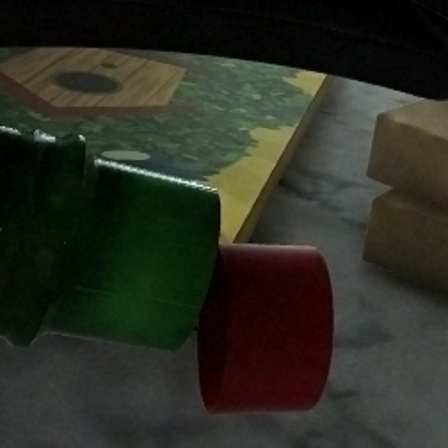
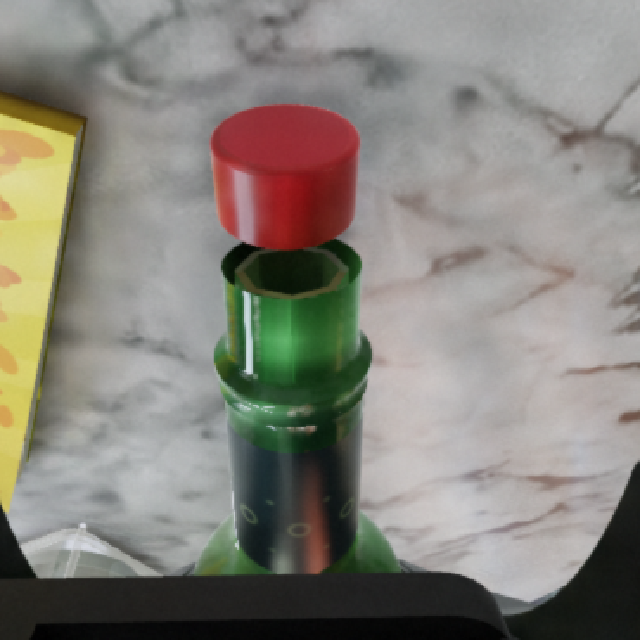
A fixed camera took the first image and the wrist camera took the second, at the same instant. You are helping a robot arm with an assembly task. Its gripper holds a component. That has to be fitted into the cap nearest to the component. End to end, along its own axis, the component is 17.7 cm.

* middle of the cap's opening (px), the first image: [212, 328]
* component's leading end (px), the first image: [190, 268]
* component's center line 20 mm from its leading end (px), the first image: [26, 234]
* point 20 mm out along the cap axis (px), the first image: [50, 329]
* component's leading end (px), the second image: [291, 262]
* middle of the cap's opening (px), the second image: [286, 207]
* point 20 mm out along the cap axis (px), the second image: [288, 293]
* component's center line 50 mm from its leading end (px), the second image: [296, 485]
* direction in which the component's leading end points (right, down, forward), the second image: [-0.01, -0.91, -0.42]
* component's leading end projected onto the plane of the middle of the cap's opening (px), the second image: [291, 242]
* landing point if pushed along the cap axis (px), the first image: [221, 268]
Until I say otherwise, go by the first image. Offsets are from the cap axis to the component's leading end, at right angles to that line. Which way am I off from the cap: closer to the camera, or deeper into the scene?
Closer to the camera.
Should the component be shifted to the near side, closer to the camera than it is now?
No
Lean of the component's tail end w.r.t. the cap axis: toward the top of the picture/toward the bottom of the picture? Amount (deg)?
up, 10°
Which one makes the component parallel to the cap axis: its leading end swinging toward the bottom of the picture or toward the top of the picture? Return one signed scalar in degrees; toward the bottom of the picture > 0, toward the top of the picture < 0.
-10
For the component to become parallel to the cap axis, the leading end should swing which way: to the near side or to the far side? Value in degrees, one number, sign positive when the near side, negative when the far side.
6
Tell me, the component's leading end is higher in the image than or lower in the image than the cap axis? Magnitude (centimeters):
higher, 0.8 cm
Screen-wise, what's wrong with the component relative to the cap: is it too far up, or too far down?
It's too far up on the screen.
